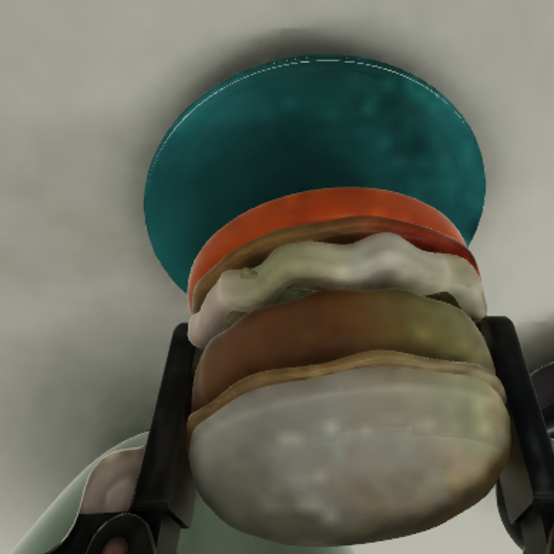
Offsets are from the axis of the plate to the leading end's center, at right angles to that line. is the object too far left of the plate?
no
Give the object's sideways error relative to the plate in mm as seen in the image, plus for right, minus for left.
+1 mm
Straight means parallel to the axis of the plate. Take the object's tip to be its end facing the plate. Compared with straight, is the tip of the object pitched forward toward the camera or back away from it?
The tip is pitched forward toward the camera.
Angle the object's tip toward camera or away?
away
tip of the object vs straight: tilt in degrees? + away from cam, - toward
-14°
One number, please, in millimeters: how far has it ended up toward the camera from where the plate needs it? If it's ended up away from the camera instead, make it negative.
-10 mm
